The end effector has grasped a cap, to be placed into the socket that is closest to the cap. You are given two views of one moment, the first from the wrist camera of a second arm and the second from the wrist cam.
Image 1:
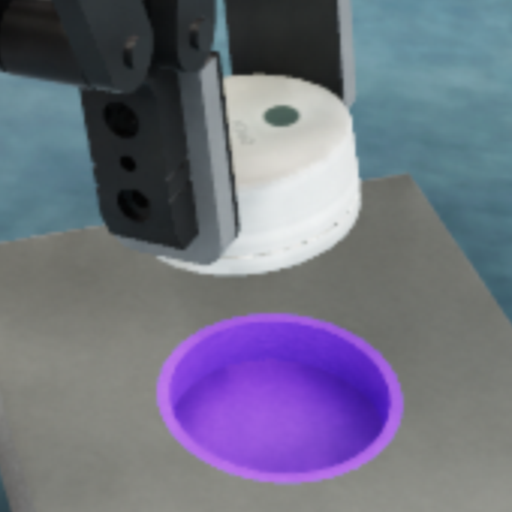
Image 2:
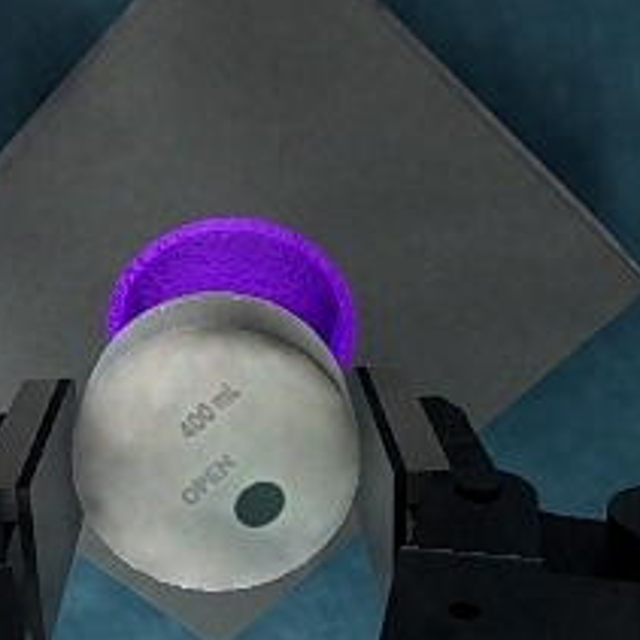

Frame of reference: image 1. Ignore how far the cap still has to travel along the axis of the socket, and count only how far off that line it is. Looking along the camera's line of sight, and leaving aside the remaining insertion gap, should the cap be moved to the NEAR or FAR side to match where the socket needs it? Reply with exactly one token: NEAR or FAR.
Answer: NEAR
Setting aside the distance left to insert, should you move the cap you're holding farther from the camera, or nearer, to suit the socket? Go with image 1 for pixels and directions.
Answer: Nearer
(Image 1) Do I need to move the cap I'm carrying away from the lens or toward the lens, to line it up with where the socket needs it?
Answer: I need to move it toward the lens.
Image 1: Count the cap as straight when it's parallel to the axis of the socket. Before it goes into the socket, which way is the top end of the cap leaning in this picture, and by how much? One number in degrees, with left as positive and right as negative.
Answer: 8°
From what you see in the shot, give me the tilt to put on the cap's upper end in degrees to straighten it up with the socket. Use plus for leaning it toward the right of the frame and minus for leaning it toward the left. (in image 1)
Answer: 8°
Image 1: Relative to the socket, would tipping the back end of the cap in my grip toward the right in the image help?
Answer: Yes
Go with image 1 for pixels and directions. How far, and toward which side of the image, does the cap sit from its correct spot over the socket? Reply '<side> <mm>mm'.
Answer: left 7.8mm
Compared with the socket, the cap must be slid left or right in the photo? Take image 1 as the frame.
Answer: Right
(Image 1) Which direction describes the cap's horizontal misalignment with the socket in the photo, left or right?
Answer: Left
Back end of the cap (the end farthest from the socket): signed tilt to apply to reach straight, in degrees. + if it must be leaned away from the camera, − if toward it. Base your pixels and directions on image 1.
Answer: -5°
